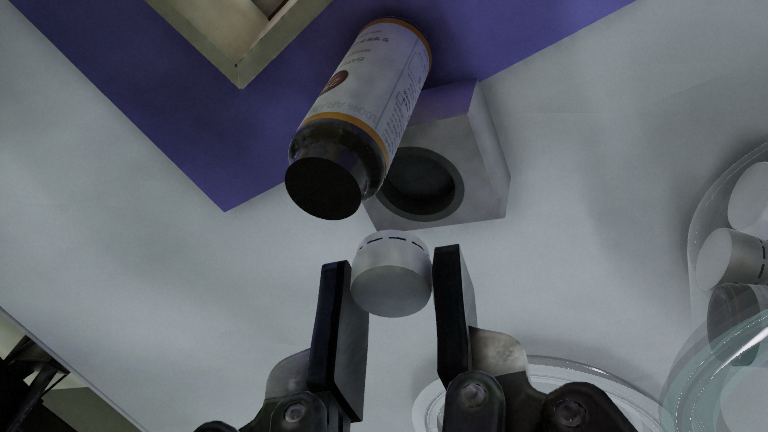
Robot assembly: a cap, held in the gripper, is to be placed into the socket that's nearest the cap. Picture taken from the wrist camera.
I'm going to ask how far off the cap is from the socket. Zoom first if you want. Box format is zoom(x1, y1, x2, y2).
zoom(300, 110, 520, 330)
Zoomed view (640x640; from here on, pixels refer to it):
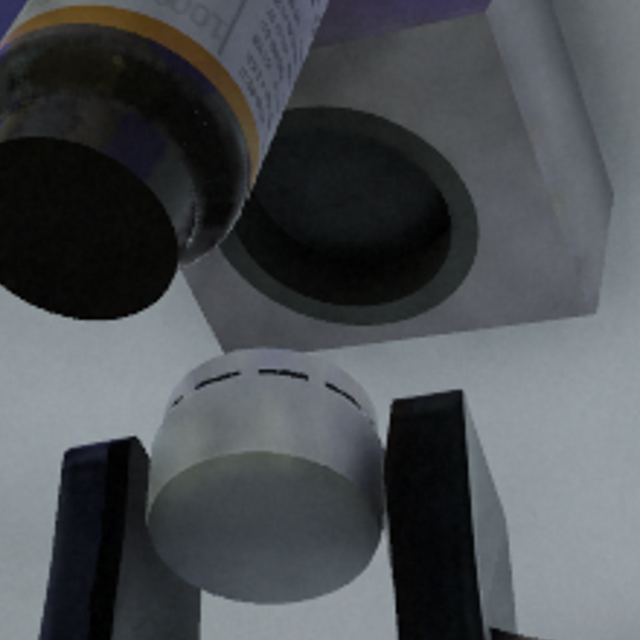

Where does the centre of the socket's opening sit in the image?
(339, 221)

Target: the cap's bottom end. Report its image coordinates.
(270, 425)

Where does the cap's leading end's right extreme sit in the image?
(375, 446)

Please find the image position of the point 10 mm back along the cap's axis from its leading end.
(265, 504)

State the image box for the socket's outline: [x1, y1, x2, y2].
[231, 129, 451, 306]

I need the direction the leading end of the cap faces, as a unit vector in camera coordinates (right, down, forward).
[0.06, -0.66, 0.74]

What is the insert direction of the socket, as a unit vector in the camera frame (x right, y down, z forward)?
[0.24, -0.66, 0.71]

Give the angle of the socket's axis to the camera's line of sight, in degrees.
41

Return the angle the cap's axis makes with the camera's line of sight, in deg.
46

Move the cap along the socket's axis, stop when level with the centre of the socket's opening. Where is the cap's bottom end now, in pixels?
(344, 204)

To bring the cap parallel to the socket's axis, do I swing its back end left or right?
Left

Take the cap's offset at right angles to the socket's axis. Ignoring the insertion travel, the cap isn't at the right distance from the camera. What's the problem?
It's too close to the camera.

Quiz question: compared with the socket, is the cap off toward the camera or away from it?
Toward it
